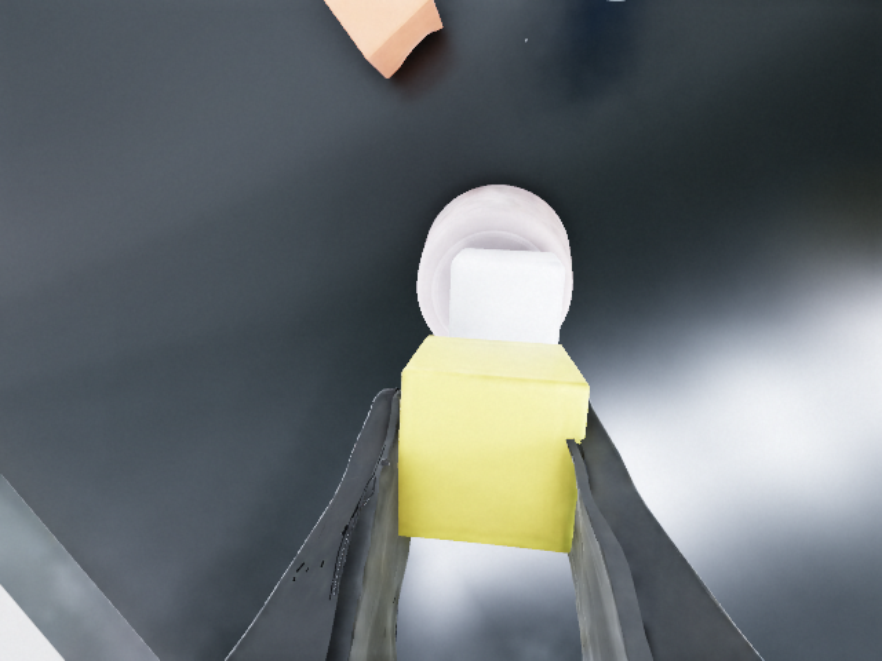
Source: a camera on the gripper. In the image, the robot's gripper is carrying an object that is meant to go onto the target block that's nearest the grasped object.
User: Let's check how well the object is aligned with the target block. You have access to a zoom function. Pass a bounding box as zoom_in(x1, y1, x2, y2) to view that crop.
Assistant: zoom_in(310, 150, 700, 540)
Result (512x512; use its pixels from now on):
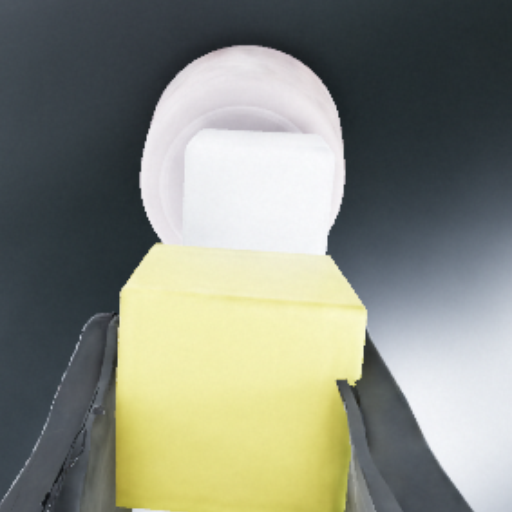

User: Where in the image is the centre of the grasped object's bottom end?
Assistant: (235,333)

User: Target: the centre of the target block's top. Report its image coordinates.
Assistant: (255,217)

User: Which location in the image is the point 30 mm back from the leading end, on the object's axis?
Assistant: (233,402)

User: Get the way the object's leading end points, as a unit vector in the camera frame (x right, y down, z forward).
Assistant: [0.11, -0.19, 0.98]

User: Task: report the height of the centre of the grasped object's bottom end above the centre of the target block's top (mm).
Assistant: 23.8 mm

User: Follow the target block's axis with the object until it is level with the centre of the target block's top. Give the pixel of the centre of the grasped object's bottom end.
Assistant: (237,288)

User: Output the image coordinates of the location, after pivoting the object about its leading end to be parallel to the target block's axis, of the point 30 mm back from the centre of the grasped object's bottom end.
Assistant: (229,422)

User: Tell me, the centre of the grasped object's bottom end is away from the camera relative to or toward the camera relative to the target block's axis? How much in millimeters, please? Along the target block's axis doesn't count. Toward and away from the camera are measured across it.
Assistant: Away, 17.7 mm

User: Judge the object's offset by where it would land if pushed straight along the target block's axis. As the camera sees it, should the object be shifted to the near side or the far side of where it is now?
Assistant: the near side

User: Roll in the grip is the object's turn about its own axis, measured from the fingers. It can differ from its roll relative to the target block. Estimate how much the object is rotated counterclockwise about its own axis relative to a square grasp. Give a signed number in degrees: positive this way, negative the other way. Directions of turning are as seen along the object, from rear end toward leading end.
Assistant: -6.6

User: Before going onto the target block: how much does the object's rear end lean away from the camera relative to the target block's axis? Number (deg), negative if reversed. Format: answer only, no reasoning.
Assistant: -6.4

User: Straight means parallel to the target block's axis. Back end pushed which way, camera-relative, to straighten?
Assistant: Away from the camera.

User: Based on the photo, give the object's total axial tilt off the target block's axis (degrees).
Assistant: 6.5°
